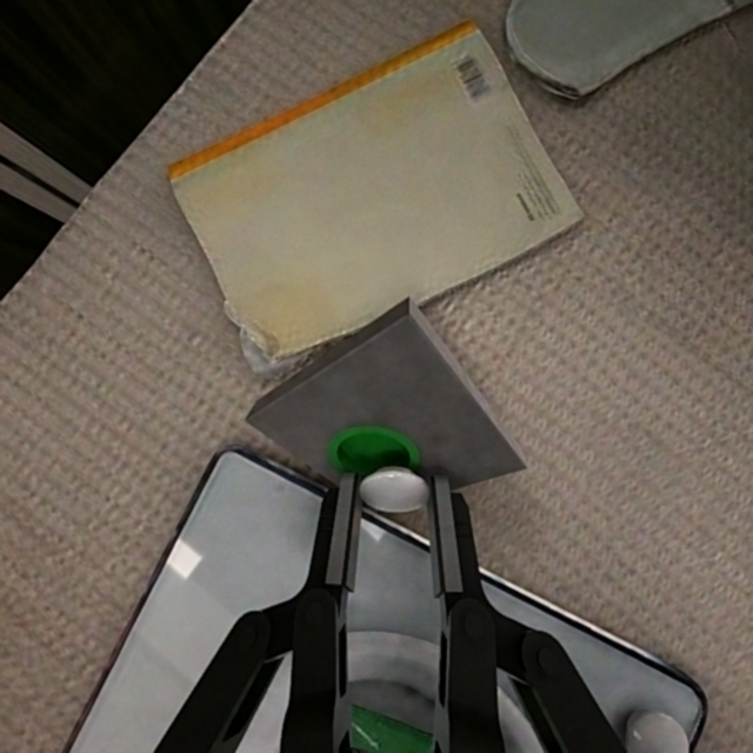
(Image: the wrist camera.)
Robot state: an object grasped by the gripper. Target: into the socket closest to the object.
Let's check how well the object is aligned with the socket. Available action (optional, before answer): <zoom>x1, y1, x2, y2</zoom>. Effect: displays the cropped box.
<zoom>290, 360, 490, 560</zoom>
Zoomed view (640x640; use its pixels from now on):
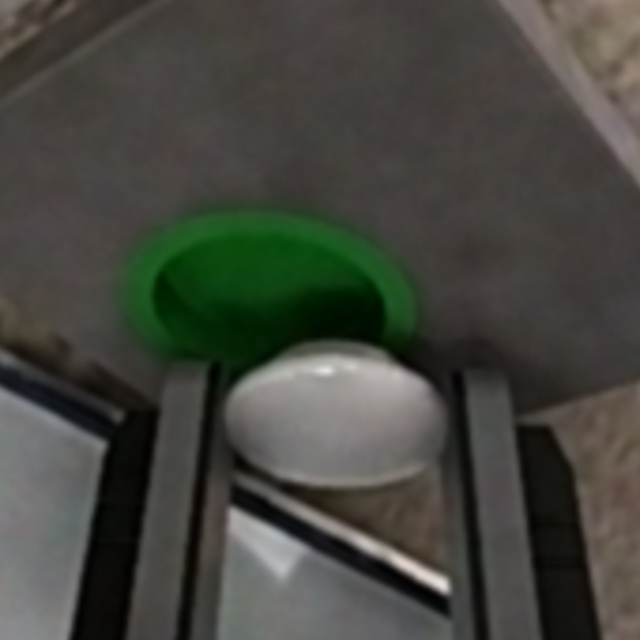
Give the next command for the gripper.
Shift the object 9.8 mm left and 10.5 mm towards the camera. Then push it straight in.
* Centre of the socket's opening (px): (268, 310)
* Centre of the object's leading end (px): (336, 382)
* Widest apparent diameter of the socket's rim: 235 px
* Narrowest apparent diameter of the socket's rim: 140 px
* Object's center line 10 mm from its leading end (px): (335, 454)
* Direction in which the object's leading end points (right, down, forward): [0.06, -0.63, 0.78]
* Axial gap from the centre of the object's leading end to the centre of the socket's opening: 2.9 mm
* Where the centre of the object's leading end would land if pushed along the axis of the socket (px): (337, 363)
